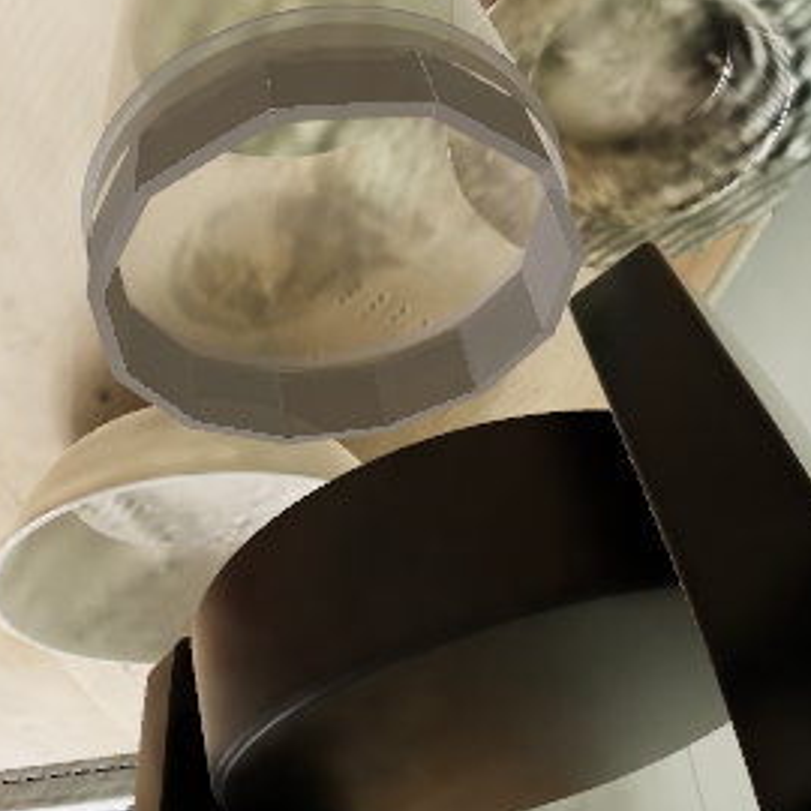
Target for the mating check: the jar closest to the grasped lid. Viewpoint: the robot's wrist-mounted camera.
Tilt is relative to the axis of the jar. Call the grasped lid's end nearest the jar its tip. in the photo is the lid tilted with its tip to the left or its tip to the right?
left

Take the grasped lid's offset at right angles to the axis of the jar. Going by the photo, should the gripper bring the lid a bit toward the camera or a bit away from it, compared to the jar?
A bit toward the camera, 12 mm.

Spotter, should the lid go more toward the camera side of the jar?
Yes

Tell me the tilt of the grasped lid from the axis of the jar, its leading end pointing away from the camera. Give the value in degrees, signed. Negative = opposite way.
7.8

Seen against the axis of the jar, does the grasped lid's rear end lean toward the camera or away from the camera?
Toward
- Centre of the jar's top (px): [342, 309]
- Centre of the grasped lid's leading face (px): [489, 612]
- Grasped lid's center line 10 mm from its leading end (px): [522, 718]
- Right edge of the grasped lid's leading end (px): [751, 536]
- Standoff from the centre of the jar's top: 26 mm
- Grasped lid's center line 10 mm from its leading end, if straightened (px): [517, 723]
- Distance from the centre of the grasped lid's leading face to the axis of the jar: 14 mm
